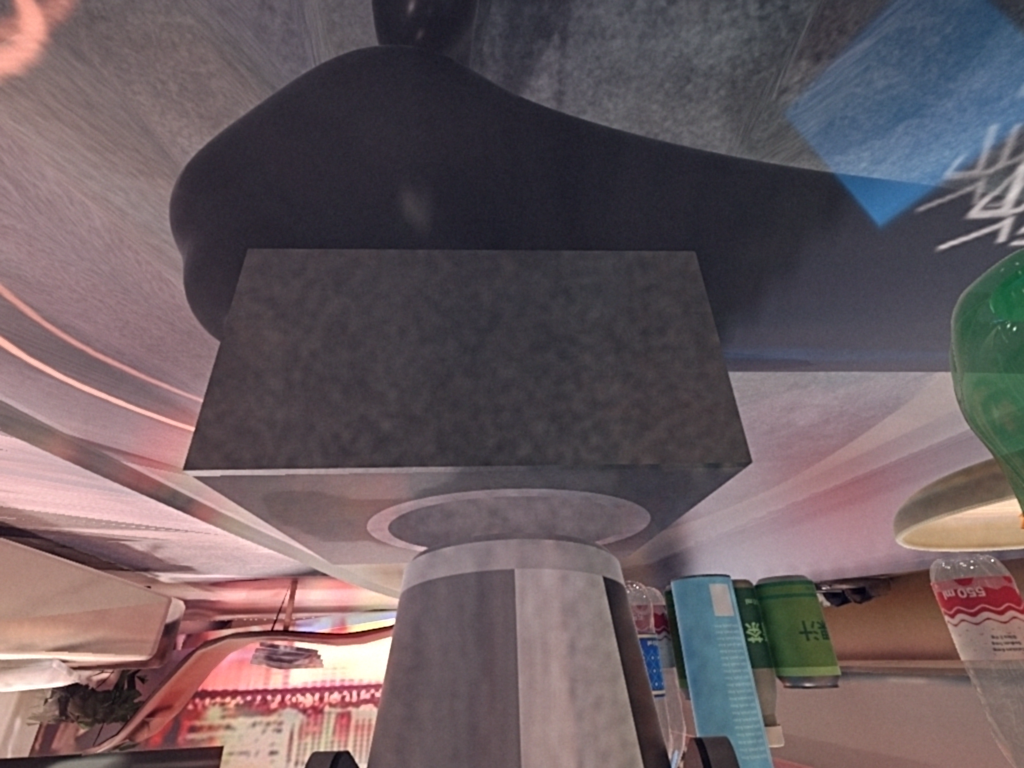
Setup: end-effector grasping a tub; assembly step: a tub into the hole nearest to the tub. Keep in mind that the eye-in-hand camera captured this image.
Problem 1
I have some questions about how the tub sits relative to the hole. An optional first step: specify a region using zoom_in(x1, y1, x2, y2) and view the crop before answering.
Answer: zoom_in(210, 248, 730, 768)
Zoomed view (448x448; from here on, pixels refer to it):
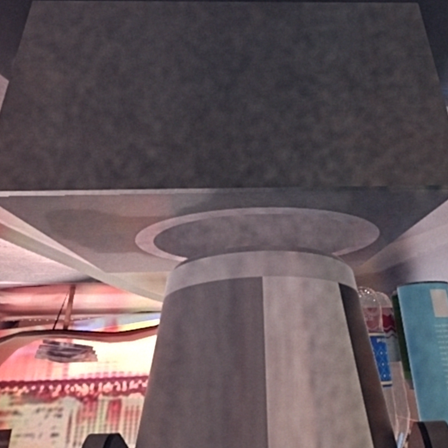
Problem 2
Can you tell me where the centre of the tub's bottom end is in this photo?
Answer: (260, 273)
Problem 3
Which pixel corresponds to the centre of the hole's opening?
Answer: (258, 243)
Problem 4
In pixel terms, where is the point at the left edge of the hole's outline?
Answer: (155, 246)
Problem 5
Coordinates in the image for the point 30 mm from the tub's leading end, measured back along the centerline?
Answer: (264, 398)
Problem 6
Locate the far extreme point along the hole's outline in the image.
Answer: (258, 262)
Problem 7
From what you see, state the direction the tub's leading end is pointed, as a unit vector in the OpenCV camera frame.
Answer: [-0.03, -0.82, 0.57]
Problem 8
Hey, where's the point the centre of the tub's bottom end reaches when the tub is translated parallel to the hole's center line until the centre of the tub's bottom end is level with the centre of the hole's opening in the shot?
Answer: (259, 243)
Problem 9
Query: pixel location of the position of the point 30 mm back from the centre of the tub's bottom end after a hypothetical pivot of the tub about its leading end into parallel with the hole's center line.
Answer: (263, 398)
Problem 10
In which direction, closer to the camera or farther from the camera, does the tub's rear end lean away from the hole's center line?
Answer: Closer
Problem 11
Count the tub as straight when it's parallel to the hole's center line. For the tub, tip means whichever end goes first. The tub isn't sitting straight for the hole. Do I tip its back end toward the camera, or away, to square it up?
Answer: Away
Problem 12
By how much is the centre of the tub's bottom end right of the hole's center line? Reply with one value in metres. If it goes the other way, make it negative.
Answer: 0.0004
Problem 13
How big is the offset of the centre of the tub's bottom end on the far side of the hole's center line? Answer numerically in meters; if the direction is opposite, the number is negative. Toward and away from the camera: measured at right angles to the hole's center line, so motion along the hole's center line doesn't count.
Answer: 0.0007
